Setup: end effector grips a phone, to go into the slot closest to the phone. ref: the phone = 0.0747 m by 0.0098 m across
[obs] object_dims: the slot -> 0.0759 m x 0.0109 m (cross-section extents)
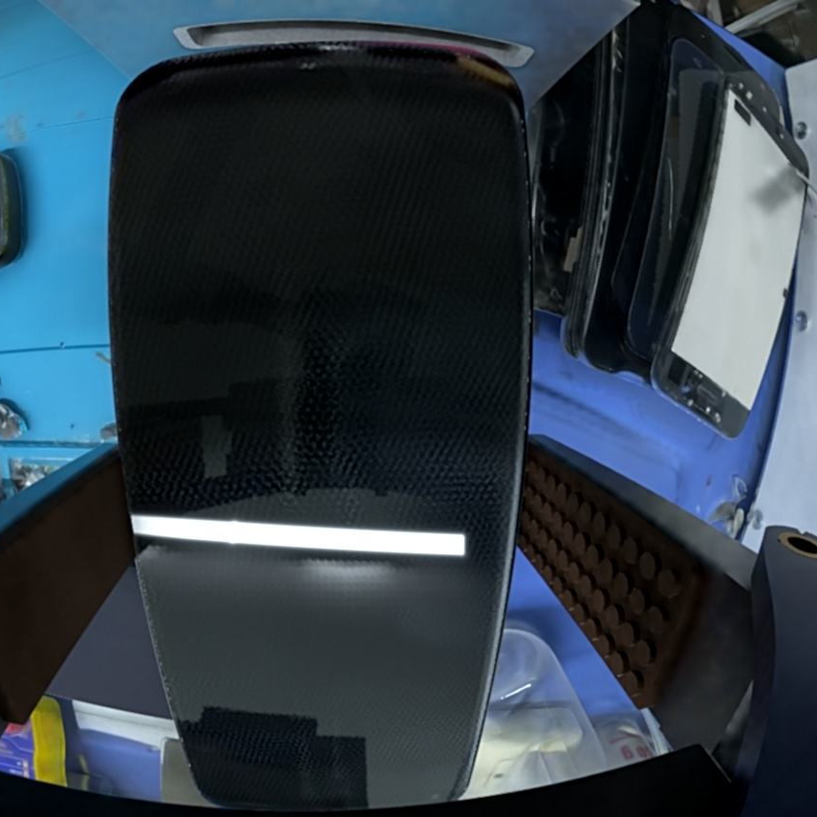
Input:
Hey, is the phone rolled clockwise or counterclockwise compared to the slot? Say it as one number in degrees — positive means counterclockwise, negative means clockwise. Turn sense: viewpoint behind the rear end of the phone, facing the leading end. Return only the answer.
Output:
-1

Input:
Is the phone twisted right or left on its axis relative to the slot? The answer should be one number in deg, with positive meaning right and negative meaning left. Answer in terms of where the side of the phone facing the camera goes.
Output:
1

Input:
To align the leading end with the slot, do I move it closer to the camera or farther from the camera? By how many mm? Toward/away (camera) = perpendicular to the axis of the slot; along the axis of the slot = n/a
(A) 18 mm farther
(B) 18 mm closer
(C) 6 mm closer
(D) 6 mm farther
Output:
A

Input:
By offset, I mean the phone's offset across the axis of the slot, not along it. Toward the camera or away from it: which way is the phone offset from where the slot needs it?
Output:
Toward

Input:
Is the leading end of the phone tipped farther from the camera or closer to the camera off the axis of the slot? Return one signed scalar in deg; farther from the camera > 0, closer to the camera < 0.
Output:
5

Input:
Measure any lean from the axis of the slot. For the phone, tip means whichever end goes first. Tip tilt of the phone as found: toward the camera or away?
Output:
As found, the tip is tilted 5° away from the camera.

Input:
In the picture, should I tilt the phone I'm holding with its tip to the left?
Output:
No

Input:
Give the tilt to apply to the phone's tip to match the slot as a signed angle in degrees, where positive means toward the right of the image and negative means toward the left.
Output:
+4°

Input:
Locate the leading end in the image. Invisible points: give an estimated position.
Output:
[318, 50]

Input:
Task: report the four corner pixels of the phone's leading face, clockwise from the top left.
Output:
[149, 58], [490, 48], [478, 70], [165, 79]

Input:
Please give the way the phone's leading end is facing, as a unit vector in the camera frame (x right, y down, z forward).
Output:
[-0.01, -0.96, -0.29]

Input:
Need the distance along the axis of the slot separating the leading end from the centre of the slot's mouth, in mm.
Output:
17 mm

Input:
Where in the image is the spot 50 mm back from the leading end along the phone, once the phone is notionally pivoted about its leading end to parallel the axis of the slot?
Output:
[298, 295]
